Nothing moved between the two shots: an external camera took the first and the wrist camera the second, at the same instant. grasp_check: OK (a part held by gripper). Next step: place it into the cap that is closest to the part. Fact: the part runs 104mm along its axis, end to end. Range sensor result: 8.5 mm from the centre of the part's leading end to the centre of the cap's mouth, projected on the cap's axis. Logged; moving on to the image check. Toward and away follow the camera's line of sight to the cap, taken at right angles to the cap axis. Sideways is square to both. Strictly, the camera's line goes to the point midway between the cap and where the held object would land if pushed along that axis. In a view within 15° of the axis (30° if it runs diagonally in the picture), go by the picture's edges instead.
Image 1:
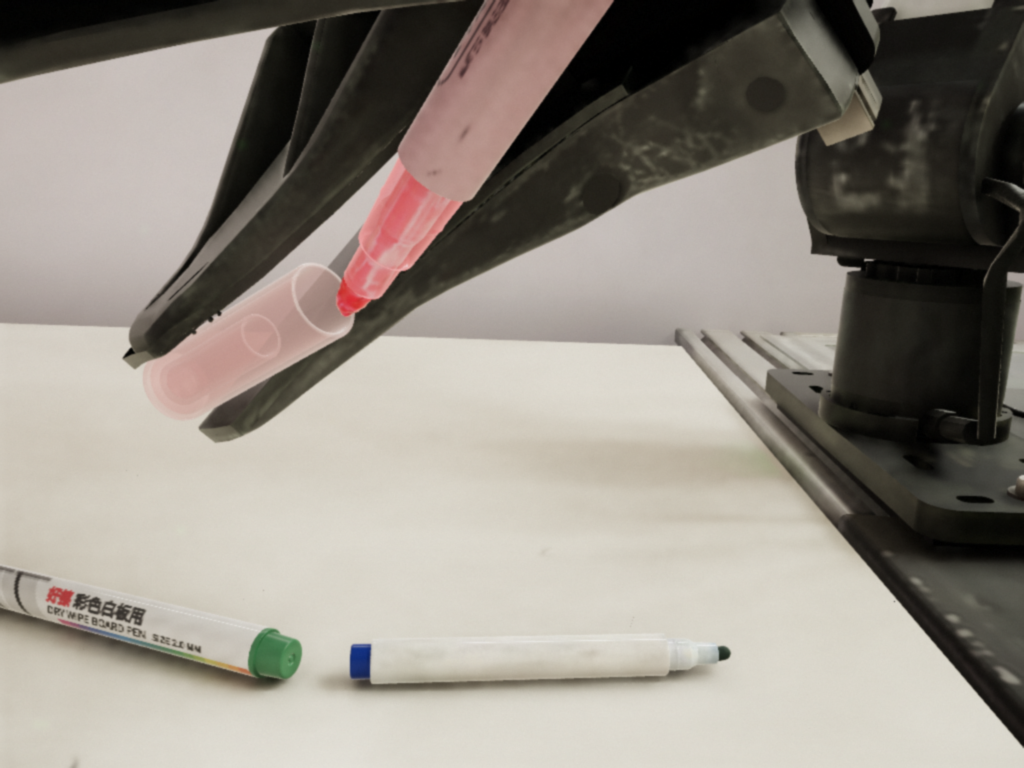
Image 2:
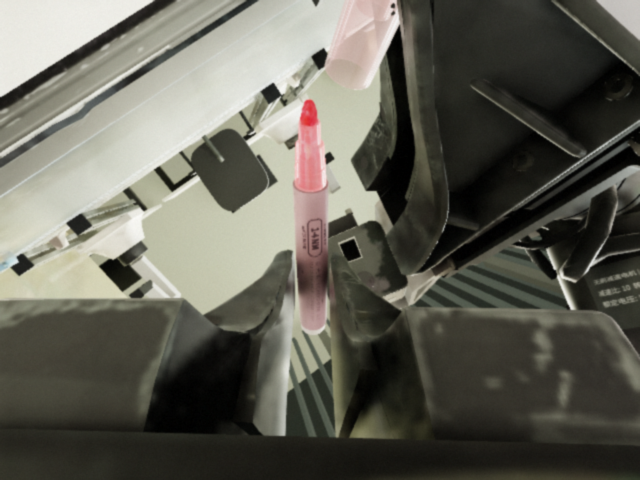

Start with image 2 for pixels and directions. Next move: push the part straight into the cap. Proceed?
Not yet. Tilt the part's tail end 19 degrees to the left and 12 degrees away from the viewer, pivoting on its leading end. Move the part 7.0 mm to the right and 4.3 mm away from the viewer. Then push it straight in.
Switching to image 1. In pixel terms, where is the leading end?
x=341, y=312
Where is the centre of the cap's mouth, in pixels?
x=324, y=299
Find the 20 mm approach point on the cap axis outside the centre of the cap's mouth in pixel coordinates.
x=415, y=246
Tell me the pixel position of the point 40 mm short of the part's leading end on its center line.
x=492, y=81
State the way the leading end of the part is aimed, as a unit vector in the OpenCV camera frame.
[-0.55, 0.64, 0.54]
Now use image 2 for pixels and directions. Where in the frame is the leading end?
x=309, y=99
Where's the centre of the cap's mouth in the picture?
x=348, y=72
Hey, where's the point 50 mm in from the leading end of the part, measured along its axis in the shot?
x=311, y=238
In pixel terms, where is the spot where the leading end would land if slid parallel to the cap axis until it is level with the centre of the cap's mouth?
x=318, y=71
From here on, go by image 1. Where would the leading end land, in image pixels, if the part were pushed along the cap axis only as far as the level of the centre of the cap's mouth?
x=303, y=334
